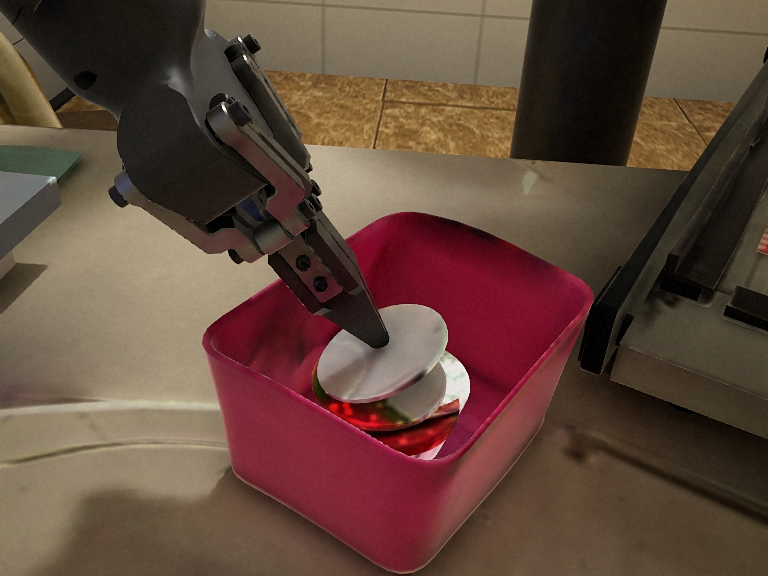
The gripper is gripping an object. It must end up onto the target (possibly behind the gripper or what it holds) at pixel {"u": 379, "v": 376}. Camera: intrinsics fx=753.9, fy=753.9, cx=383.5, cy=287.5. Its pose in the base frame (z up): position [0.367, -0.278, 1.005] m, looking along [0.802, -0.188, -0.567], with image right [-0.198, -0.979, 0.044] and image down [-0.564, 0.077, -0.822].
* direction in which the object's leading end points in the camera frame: [0.36, 0.77, 0.52]

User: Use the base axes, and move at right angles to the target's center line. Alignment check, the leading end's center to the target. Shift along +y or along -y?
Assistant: +y

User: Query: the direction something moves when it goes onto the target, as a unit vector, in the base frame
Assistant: [0.00, 0.00, -1.00]
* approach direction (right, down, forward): [-0.04, 0.82, 0.57]
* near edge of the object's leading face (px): [380, 401]

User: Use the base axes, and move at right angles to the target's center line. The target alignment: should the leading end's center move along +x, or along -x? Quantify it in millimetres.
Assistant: 0 mm
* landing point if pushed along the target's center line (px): [381, 377]

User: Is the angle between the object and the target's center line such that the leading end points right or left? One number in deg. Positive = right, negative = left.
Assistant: 24.0
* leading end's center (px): [382, 353]
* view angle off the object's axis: 54.3 deg
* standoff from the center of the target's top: 12 mm

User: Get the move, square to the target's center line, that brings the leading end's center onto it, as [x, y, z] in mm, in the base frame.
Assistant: [0.4, 0.7, 0.0]
